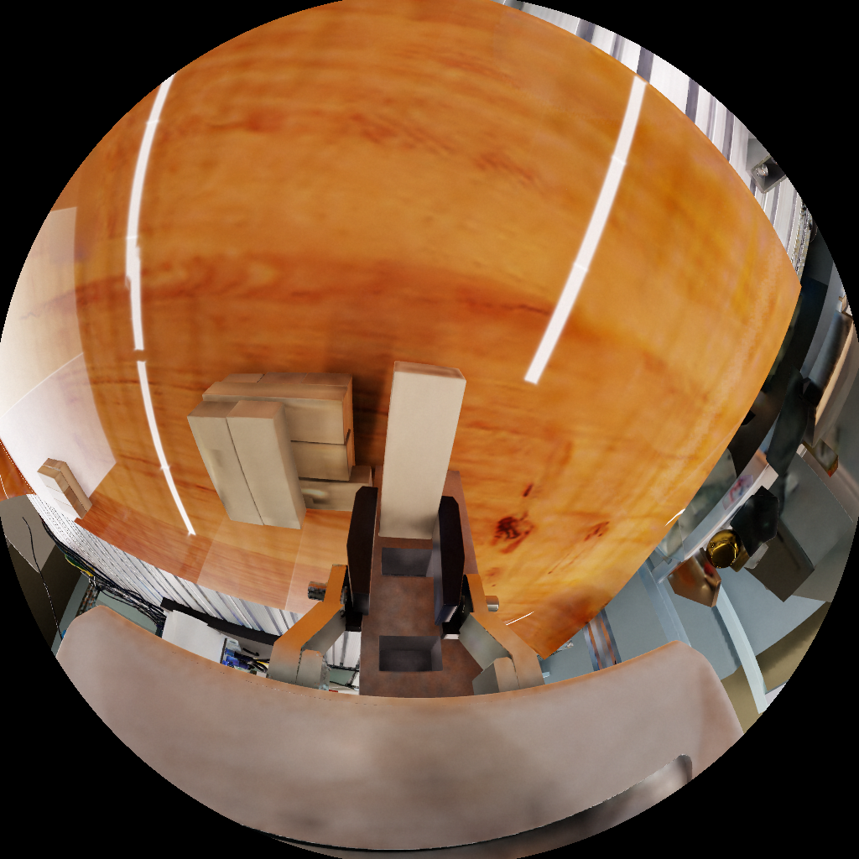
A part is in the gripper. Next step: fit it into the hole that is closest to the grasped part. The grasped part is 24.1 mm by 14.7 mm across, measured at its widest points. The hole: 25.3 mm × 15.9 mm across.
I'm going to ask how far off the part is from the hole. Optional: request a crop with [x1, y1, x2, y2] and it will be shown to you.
[260, 360, 590, 690]
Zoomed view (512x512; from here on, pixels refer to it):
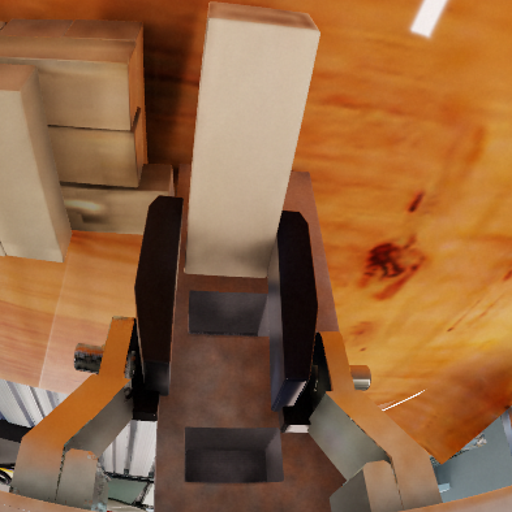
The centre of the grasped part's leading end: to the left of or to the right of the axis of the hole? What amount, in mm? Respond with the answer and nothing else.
3.8 mm left
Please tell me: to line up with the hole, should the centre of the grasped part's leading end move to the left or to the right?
Right
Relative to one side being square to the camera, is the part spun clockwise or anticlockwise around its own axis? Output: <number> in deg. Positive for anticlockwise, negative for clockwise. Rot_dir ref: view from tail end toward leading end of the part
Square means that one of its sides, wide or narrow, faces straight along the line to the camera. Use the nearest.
+7
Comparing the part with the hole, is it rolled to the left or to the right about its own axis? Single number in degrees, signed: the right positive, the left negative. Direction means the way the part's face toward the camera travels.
+1
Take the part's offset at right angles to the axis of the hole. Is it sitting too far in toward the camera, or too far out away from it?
Too far out away from it
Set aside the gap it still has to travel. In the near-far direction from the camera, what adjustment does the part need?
Move it nearer the camera.
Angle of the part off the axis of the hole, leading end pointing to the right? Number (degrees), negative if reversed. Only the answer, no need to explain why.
0
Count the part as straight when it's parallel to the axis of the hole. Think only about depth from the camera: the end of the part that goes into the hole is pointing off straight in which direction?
Toward the camera
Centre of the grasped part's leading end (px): (224, 259)
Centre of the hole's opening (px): (229, 313)
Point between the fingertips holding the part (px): (228, 227)
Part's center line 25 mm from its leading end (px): (234, 195)
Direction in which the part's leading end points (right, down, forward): [-0.15, 0.88, 0.44]
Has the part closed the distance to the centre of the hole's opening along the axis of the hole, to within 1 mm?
No
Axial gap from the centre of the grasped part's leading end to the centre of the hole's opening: 13.6 mm
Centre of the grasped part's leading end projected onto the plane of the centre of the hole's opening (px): (221, 283)
